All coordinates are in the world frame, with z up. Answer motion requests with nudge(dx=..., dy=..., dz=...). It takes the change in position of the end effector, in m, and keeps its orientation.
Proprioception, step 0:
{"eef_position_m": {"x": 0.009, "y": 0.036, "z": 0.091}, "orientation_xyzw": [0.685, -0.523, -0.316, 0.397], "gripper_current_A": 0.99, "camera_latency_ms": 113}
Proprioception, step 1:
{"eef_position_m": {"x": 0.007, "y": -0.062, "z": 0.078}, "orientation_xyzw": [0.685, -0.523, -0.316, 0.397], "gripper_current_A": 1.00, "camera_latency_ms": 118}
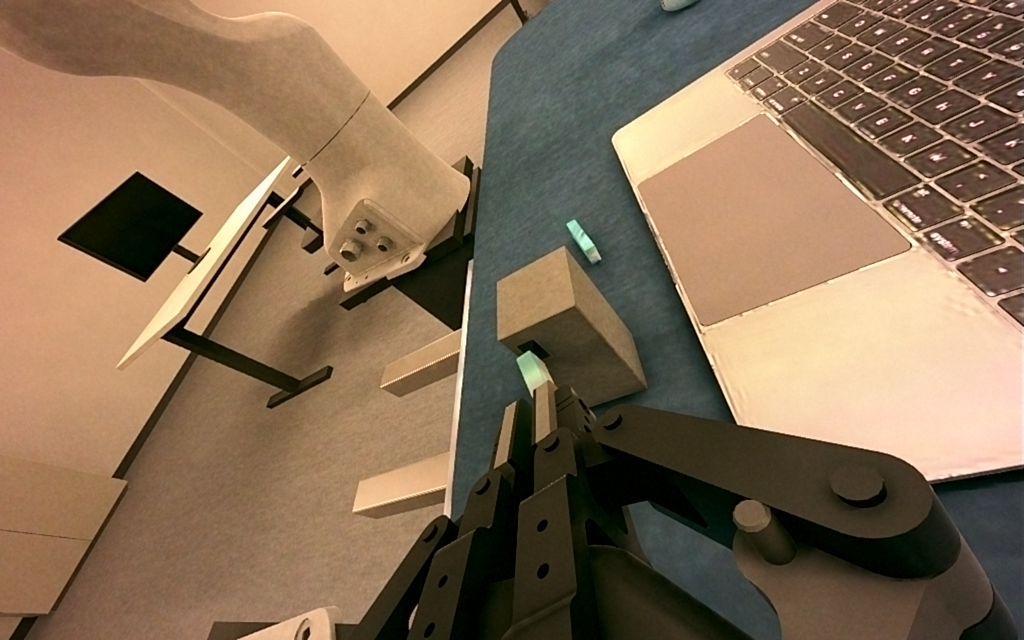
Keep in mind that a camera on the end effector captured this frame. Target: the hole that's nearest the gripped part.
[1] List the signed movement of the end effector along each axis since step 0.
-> {"x": -0.002, "y": -0.098, "z": -0.013}

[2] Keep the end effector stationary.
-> nudge(dx=0.000, dy=0.000, dz=0.000)
